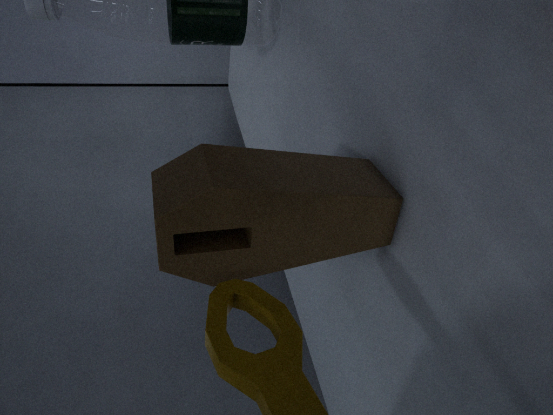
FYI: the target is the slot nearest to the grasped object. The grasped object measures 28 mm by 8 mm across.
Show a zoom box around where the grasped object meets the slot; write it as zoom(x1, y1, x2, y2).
zoom(30, 155, 290, 415)
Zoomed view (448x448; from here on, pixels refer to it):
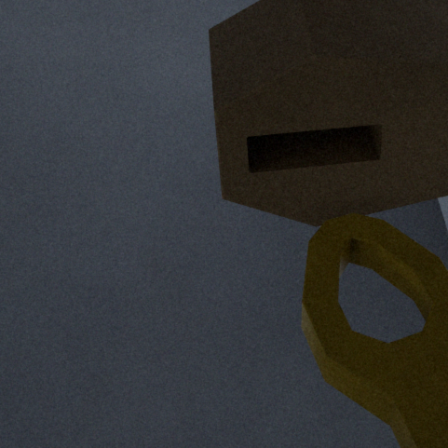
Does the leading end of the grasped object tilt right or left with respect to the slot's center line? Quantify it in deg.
12 degrees left
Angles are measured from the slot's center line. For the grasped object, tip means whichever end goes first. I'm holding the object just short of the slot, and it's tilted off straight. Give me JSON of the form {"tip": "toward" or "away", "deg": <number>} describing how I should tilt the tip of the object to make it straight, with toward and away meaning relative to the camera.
{"tip": "away", "deg": 5}
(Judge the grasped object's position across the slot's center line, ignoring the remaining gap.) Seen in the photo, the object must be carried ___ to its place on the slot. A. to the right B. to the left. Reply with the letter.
B
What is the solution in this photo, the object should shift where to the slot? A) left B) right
A
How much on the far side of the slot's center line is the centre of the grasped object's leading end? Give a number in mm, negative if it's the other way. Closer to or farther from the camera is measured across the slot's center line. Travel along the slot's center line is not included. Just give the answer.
2
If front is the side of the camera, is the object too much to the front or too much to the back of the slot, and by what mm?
Too much to the back, 2 mm.
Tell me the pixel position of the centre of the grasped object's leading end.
[338, 229]
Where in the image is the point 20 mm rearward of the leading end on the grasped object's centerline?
[378, 303]
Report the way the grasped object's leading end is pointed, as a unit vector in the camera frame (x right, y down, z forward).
[-0.45, -0.57, 0.69]
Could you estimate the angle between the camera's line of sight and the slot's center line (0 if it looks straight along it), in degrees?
39
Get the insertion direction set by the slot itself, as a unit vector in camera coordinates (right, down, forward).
[-0.25, -0.56, 0.79]
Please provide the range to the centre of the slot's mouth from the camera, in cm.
17.9 cm
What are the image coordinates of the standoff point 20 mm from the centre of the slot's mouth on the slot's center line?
[329, 207]
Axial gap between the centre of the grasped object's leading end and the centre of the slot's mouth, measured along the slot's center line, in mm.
25 mm
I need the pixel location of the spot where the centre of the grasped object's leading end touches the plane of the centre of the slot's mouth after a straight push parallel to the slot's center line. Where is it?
[320, 153]
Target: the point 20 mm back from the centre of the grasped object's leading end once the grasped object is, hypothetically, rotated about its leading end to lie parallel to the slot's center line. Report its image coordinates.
[356, 305]
